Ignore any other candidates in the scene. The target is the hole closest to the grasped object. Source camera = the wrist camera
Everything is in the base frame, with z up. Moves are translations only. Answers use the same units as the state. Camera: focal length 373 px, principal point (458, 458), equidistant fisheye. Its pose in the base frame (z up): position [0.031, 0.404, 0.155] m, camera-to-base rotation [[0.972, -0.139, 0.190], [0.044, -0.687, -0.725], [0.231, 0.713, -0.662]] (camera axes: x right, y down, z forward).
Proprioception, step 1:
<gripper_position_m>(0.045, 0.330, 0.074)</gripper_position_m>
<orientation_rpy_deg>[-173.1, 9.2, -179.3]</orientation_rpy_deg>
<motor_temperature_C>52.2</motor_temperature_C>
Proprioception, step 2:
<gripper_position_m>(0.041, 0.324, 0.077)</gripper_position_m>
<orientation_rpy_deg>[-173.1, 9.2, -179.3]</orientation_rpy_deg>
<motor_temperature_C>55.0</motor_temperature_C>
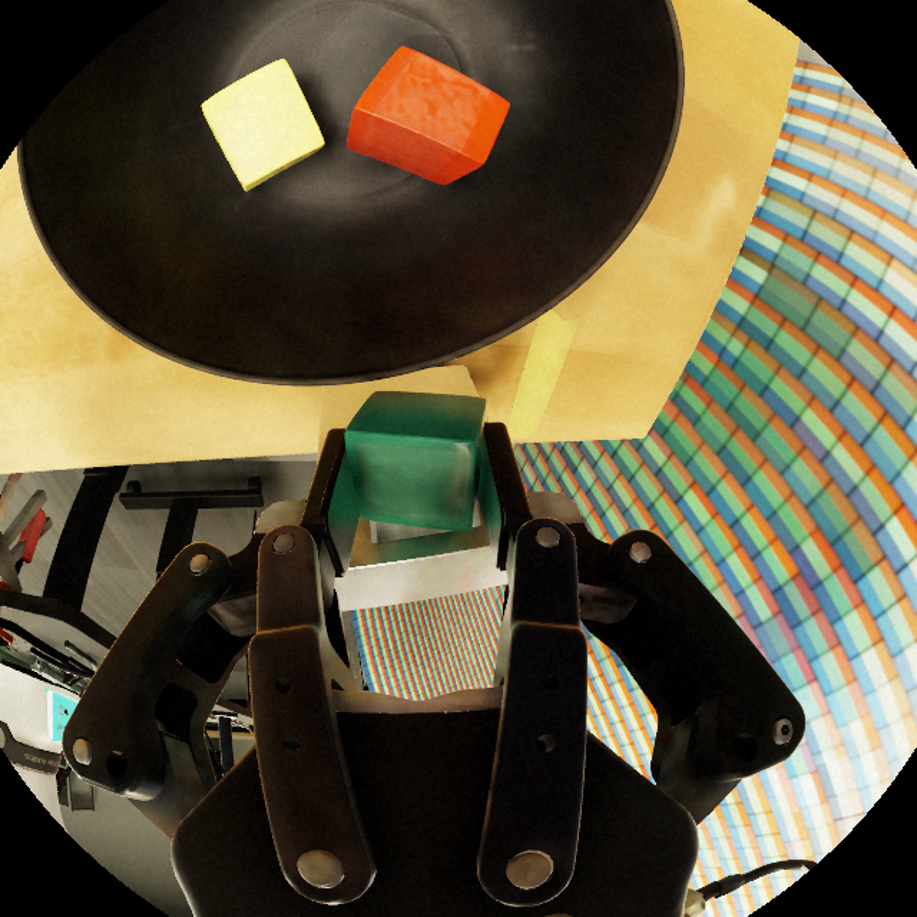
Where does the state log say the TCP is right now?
(0.041, 0.324, 0.077)

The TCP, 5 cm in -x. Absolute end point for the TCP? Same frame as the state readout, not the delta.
(-0.009, 0.324, 0.077)

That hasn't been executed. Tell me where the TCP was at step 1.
(0.045, 0.330, 0.074)

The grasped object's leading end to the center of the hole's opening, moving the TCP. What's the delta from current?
(0.000, -0.004, -0.003)
